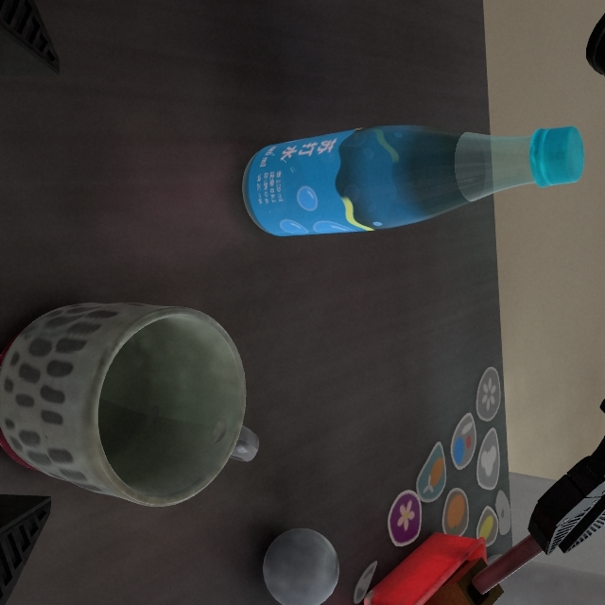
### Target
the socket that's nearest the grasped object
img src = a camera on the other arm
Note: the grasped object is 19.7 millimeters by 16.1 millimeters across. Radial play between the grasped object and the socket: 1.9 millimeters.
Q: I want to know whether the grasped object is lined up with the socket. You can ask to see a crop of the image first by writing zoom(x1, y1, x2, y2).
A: zoom(440, 505, 540, 605)
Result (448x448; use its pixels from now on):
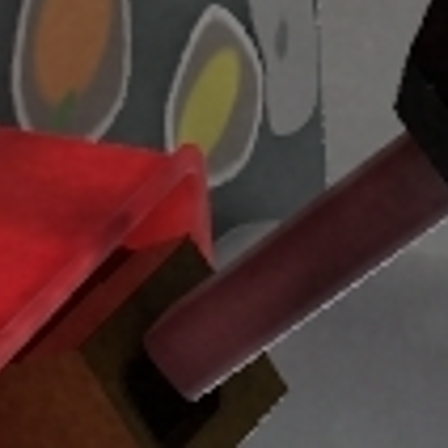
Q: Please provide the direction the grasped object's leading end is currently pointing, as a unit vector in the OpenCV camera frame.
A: [-0.49, 0.68, 0.54]
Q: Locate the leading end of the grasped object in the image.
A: (183, 352)
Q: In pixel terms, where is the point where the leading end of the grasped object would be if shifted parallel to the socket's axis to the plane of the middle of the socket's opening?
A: (170, 355)
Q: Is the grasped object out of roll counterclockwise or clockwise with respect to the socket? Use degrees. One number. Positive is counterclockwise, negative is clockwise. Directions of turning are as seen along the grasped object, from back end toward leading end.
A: -0.9
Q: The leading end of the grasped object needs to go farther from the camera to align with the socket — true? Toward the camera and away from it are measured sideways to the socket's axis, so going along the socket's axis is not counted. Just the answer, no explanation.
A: No
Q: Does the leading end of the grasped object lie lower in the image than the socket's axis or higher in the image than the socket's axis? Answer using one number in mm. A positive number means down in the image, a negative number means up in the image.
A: -6.3
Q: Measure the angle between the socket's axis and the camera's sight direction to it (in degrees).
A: 43.9 deg
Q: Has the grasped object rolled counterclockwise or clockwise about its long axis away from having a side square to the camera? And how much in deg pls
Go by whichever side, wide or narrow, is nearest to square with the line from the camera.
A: Counterclockwise, 7.4 deg
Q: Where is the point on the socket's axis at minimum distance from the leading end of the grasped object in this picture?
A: (185, 385)
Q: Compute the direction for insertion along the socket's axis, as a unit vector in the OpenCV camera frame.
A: [-0.49, 0.48, 0.73]
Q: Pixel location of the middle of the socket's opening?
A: (173, 388)
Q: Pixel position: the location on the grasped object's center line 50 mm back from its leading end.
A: (336, 240)
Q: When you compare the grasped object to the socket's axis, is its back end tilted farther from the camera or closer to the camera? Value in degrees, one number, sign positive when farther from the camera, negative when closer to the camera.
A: 5.4
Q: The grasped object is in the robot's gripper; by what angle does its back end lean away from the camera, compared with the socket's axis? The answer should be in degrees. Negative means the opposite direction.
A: 5.4
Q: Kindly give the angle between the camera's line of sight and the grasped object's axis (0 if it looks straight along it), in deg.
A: 51.4 deg
